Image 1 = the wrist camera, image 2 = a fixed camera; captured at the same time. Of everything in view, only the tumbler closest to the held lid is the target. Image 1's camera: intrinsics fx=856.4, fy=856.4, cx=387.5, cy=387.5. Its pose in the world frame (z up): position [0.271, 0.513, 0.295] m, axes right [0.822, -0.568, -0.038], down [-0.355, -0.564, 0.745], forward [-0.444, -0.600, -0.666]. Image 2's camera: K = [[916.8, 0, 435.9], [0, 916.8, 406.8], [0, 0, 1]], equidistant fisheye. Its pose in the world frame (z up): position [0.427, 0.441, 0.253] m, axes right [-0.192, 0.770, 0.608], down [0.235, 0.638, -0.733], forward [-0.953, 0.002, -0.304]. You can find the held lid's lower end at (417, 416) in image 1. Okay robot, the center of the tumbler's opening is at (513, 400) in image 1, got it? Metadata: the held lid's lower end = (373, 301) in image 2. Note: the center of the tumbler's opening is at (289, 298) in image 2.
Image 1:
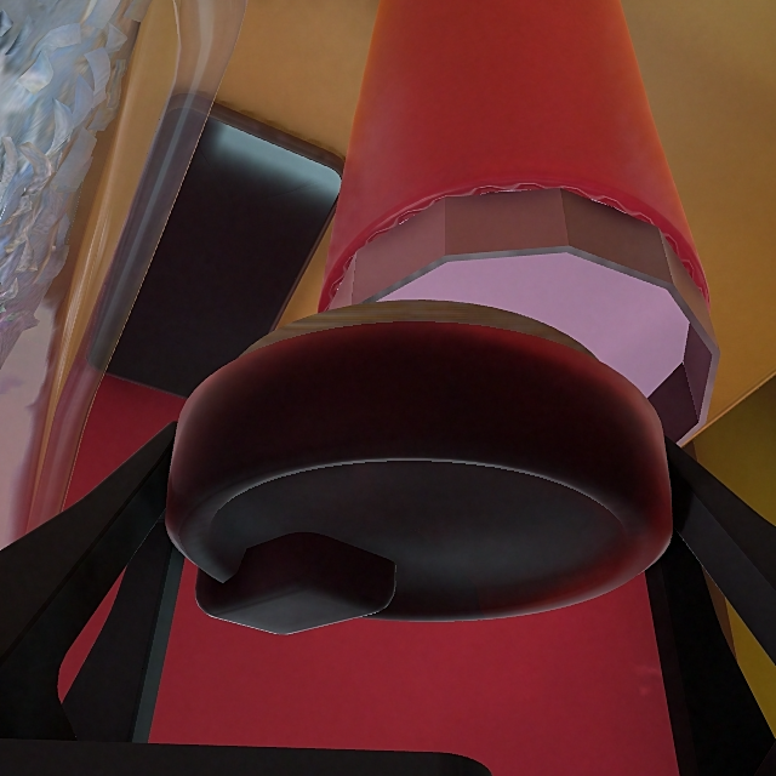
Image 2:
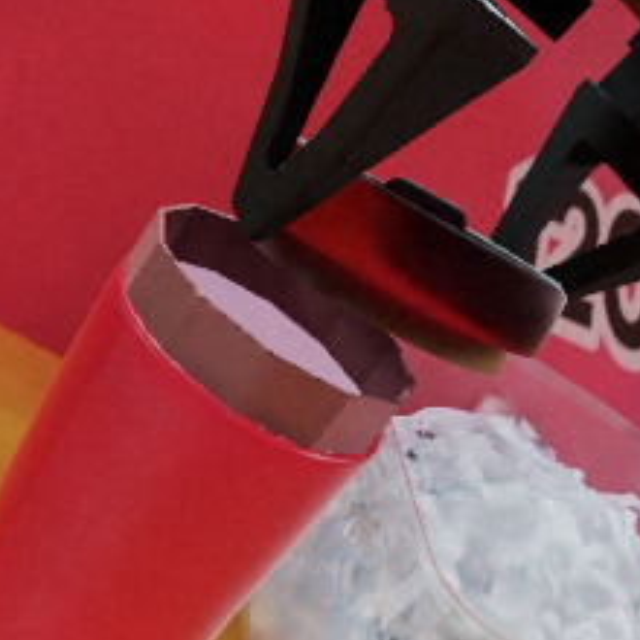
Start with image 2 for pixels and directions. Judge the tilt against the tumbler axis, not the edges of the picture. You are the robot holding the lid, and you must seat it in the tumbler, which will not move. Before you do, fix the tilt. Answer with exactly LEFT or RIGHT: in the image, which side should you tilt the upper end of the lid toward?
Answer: RIGHT

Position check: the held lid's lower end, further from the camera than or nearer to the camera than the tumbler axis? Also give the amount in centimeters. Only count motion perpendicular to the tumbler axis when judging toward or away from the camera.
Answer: Further, 0.95 cm

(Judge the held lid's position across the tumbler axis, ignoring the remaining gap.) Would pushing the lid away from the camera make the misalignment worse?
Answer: Yes

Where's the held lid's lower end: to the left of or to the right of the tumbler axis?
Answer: Right

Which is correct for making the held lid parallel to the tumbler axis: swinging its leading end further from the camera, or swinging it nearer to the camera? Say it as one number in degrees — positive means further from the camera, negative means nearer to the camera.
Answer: +7.9

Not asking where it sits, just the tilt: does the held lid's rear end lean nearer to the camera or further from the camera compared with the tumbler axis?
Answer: Further

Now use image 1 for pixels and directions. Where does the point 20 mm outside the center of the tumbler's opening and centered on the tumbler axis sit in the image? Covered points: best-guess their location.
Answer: (519, 483)

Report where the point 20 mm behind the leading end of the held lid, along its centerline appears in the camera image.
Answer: (415, 517)

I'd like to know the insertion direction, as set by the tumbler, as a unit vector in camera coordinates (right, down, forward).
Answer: [0.04, -0.75, 0.67]

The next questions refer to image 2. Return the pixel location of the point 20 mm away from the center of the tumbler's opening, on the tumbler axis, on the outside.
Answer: (336, 234)

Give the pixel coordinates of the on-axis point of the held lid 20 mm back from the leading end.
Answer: (412, 232)

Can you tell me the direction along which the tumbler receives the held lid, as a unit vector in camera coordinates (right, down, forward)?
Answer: [-0.61, 0.73, 0.30]

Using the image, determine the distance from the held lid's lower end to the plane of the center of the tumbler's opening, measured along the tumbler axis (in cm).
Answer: 0.96 cm

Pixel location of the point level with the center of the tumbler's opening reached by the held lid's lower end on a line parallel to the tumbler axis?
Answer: (351, 330)

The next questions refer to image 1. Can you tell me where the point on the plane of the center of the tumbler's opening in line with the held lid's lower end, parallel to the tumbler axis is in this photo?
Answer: (418, 377)
